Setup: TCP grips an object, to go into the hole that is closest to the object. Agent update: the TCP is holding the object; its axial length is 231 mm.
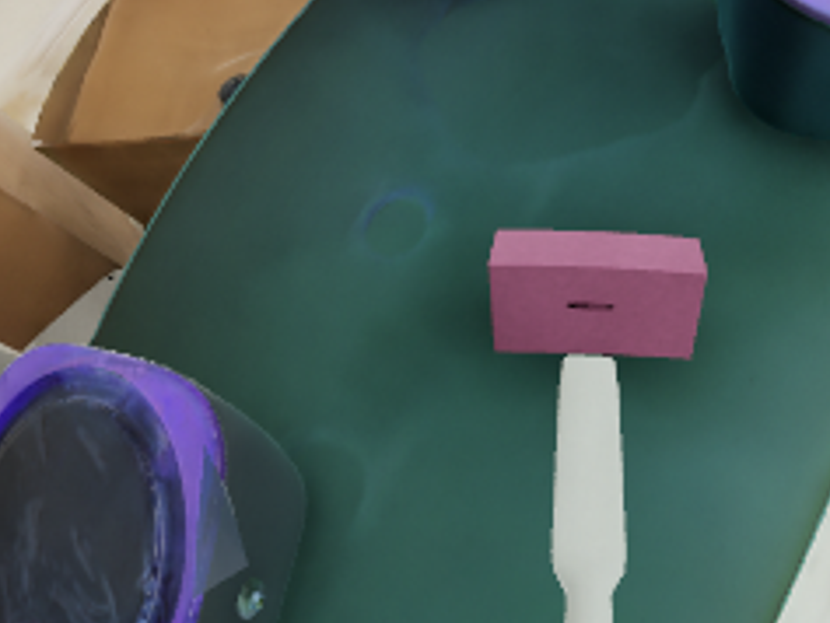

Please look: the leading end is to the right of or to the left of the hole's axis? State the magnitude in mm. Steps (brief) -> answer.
Leading end at (588, 356), hole at (590, 306)
Gap along the axis ≈ 33.2 mm
Pushed straight in, it lands at (589, 302)
Its miss has a component of 0.8 px to the left
Scale that way ≈ 2.73 px/mm
Offset = 0.8 / 2.73 = 0.3 mm
=> left, 0.3 mm
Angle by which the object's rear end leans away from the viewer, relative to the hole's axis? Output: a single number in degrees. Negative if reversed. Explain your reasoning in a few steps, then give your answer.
If it were straight, the object would be seen about 38° from end-on
It's seen about 29° from end-on
Its rear end leans 38 - 29 = 9° toward the viewer, so its leading end points away from the viewer
=> -9
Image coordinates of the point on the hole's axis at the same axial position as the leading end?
(589, 360)
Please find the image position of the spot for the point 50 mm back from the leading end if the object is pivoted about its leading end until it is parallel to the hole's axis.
(587, 465)
